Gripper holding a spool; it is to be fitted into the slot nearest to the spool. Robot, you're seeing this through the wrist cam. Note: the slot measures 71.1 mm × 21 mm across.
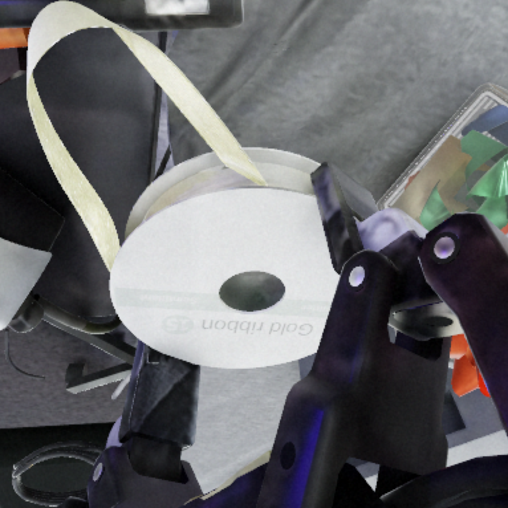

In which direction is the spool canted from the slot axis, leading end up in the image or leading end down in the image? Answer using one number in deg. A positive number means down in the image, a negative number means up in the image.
0
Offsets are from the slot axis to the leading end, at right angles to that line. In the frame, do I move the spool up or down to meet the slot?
up
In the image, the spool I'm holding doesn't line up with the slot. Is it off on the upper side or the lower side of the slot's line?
lower
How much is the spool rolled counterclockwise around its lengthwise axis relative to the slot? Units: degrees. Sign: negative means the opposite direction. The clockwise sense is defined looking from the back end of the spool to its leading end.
0
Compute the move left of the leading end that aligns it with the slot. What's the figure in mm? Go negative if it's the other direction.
1.8
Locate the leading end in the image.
(306, 331)
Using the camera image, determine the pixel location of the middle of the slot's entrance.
(392, 429)
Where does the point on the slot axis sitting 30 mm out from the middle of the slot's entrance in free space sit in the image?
(370, 405)
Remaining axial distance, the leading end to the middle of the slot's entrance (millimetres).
102.6 mm
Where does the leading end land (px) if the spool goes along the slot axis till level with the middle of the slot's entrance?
(396, 432)
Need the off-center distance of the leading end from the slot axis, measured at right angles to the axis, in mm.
2.8 mm
